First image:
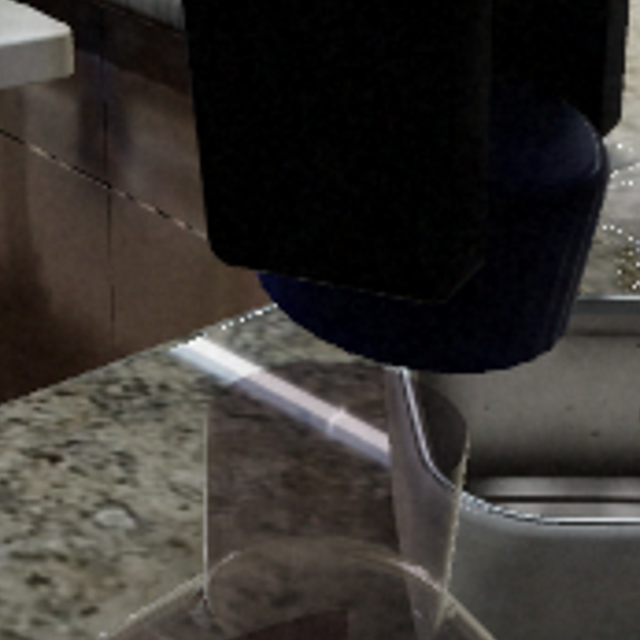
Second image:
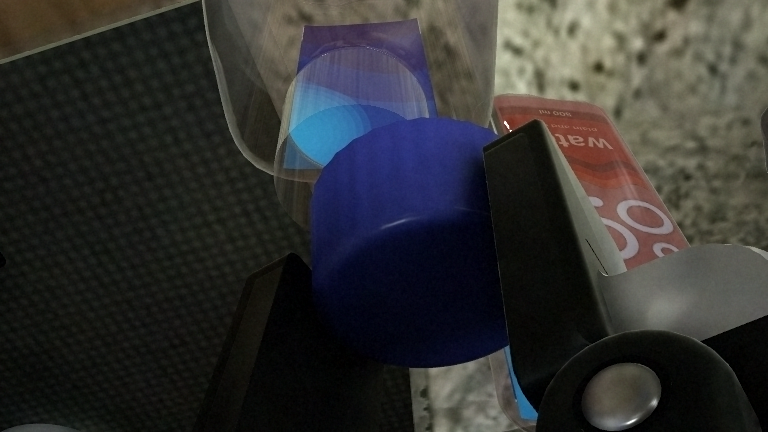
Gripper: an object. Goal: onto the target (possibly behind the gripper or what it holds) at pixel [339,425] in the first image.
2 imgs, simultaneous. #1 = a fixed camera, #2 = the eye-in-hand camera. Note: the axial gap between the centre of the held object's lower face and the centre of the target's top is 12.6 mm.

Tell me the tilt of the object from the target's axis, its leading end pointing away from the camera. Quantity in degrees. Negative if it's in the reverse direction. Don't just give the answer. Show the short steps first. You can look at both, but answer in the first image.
If it were straight, the object would be seen about 65° from end-on
It's seen about 60° from end-on
Its tail end leans 65 - 60 = 5° towards the camera, so its leading end points away from the camera
Answer: 5
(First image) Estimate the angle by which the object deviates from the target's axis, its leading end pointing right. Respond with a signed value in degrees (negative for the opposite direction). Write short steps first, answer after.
Leading end at (414, 278)
10 mm back along its center line: (435, 184)
If it were straight, that would be at (425, 178)
The difference has a component of 10.3 px right
At about 10.91 px/mm, that's 10.3 / 10.91 = 0.9 mm
Its tail end leans asin(0.9 / 10) = 5° that way, so its leading end points left
Answer: -5
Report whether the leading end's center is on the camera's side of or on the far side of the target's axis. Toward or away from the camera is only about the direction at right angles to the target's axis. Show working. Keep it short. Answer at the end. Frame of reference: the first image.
The first image: leading end at (414, 278), target at (339, 425)
The second image: leading end at (422, 208), target at (356, 179)
Let g be the gap along the axis, d the offset away from the first image's camera, and s the offset to the right in the first image
s ≈ 6.0 mm
In the first image it looks 14.6 mm out along the axis: 0.85 g + 0.52 d - 0.01 s = 14.6
In the second image it looks 4.2 mm out along the axis: 0.54 g - 0.71 d + 0.44 s = 4.2
Solving: g = 12.7 mm, d = 7.5 mm
Answer: far side
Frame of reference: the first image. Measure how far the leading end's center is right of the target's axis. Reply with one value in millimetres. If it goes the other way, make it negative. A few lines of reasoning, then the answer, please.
Leading end at (414, 278), target at (339, 425)
Gap along the axis ≈ 12.6 mm
Pushed straight on, it lands at (403, 392)
Its miss has a component of 60.8 px right
Scale that way ≈ 10.06 px/mm
Offset = 60.8 / 10.06 = 6.0 mm
Answer: 6.0
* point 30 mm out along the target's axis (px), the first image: (361, 121)
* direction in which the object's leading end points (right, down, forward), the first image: [-0.18, 0.73, 0.65]
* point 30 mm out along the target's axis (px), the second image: (357, 314)
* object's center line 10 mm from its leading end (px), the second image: (430, 261)
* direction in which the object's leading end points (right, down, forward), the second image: [-0.06, -0.69, 0.72]
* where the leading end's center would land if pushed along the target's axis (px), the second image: (415, 161)
